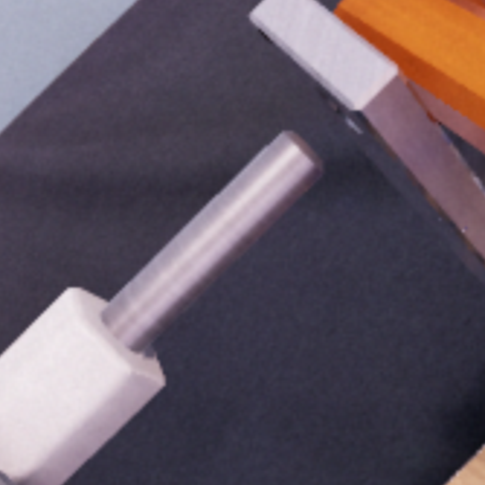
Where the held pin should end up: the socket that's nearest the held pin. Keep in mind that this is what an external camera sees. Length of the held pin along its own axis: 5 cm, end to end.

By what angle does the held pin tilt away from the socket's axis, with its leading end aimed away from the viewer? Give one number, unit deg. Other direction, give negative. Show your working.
If it were straight, the held pin would be seen about 90° from end-on
It's seen about 89° from end-on
Its tail end leans 90 - 89 = 1° toward the viewer, so its leading end points away from the viewer
=> +1

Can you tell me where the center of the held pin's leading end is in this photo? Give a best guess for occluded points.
(308, 146)

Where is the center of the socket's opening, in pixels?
(339, 109)

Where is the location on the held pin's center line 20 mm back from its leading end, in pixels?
(172, 281)

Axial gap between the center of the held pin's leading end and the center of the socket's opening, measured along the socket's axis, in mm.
5.1 mm

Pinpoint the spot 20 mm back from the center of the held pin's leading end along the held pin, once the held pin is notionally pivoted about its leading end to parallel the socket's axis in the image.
(173, 281)

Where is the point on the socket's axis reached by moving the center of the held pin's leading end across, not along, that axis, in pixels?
(304, 142)

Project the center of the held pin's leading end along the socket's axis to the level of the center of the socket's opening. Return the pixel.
(344, 111)
